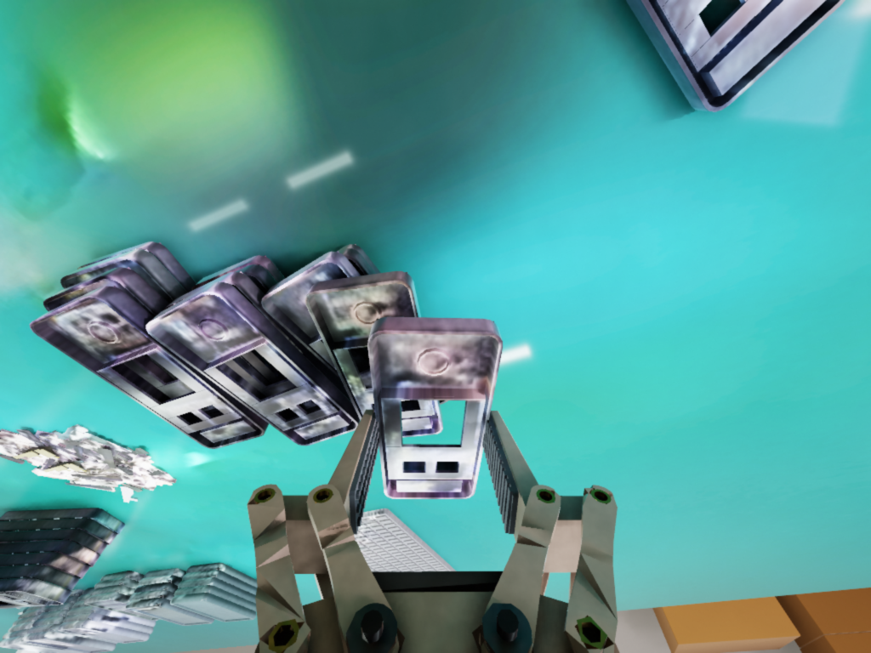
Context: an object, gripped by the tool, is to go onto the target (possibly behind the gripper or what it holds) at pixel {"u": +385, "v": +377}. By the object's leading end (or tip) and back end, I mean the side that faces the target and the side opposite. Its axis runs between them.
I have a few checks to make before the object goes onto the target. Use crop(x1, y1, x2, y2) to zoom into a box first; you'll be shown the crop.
crop(220, 140, 640, 560)
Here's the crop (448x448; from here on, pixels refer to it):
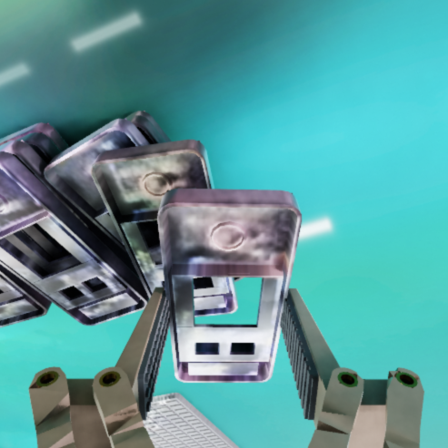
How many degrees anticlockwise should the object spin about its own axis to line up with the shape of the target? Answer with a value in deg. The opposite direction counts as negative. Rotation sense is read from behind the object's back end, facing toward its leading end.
+10.3
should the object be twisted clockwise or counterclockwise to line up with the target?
counterclockwise
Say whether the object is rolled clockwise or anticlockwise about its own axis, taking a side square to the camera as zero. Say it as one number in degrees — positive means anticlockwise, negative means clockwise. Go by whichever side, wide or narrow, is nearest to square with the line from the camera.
-1.8
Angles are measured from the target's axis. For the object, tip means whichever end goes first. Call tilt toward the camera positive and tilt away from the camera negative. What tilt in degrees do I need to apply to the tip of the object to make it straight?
+2.9°
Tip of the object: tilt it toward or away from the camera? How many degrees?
Toward, 2.9°
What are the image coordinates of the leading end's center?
(226, 293)
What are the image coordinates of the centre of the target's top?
(176, 252)
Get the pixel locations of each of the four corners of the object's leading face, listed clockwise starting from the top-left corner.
(161, 186), (298, 188), (268, 363), (178, 363)
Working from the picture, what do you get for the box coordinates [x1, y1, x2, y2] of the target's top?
[83, 146, 239, 321]
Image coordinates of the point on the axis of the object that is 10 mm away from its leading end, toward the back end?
(226, 310)
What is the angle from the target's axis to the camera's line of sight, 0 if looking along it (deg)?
47.0°
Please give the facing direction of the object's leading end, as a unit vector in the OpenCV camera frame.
[-0.02, -0.57, 0.82]
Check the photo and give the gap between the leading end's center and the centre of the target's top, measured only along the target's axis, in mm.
29 mm
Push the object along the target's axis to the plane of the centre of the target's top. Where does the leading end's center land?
(226, 252)
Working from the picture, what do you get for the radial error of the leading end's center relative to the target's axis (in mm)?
29 mm
